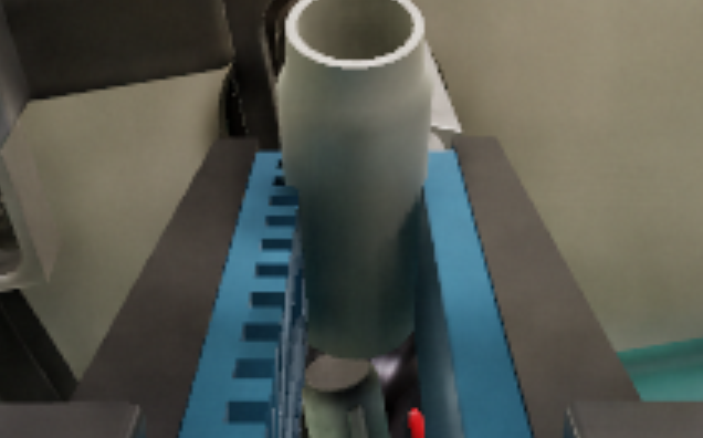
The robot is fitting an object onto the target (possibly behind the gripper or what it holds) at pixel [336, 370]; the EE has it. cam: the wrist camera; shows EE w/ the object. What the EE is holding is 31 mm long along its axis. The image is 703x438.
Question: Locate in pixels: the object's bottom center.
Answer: (355, 313)
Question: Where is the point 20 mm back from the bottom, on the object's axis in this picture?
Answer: (355, 143)
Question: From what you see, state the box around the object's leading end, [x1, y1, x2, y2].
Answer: [293, 266, 417, 363]
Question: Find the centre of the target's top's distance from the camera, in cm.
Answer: 9.7 cm
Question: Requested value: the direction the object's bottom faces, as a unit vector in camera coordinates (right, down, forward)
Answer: [0.00, 0.65, 0.76]
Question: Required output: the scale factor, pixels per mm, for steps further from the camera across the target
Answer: 6.3
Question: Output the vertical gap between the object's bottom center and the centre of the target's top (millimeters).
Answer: 6 mm
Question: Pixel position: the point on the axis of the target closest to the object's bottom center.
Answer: (326, 319)
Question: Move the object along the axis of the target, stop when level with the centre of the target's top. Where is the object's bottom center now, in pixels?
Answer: (364, 364)
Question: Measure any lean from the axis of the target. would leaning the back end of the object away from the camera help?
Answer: yes
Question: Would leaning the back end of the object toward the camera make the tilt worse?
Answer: Yes
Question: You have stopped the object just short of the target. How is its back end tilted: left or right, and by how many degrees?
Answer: Right, 6°
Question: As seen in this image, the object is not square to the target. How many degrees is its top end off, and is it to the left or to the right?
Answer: 6 degrees, to the right
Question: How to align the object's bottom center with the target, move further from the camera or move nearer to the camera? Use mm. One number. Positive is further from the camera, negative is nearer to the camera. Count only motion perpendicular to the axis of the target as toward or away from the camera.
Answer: 0
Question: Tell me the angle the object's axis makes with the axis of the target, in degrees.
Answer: 20 degrees
